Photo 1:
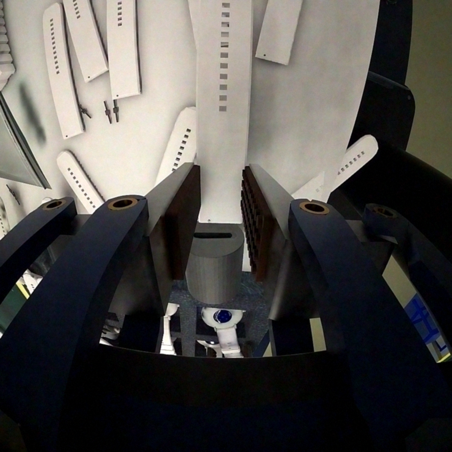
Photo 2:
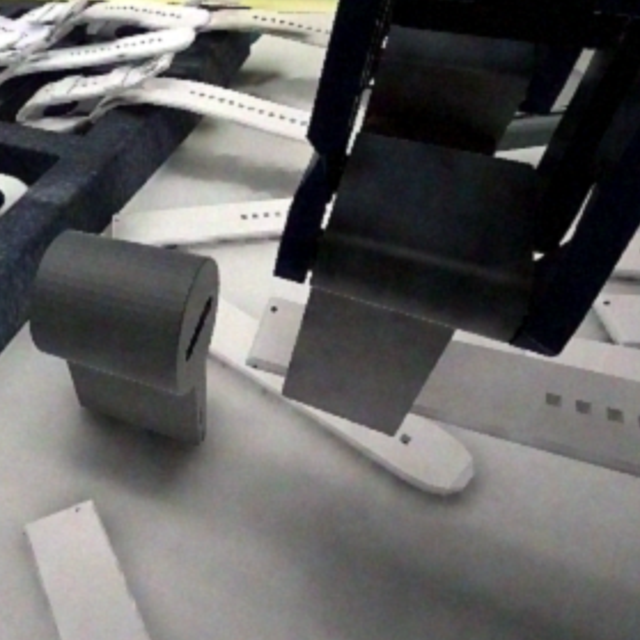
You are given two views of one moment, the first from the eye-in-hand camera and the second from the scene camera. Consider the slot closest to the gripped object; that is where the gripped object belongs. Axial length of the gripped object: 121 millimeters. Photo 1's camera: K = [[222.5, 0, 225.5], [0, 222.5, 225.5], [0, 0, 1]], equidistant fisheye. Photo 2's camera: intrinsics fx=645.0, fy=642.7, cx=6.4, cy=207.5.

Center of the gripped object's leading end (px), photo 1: (220, 222)
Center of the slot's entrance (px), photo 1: (212, 235)
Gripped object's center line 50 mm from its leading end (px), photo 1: (222, 120)
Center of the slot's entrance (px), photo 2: (199, 326)
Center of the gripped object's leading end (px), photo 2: (258, 329)
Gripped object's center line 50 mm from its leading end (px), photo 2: (519, 396)
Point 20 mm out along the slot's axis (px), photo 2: (279, 346)
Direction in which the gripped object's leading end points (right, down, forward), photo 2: [-0.84, -0.17, 0.52]
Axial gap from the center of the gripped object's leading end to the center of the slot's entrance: 15.8 mm
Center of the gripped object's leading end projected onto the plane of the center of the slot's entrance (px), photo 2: (192, 313)
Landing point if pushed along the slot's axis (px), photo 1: (220, 246)
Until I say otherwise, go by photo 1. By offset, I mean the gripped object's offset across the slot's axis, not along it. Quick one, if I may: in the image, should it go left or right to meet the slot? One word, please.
left
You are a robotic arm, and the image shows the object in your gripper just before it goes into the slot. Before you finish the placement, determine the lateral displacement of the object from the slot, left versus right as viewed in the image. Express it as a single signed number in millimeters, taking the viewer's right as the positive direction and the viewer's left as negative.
+4.3 mm
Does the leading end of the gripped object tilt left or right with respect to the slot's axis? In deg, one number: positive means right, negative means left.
-1
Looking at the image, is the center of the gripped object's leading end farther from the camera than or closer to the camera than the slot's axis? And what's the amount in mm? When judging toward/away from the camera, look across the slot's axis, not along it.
Closer, 9.9 mm
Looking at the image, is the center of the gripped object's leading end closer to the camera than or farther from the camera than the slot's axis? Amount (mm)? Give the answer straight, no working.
Closer, 9.9 mm
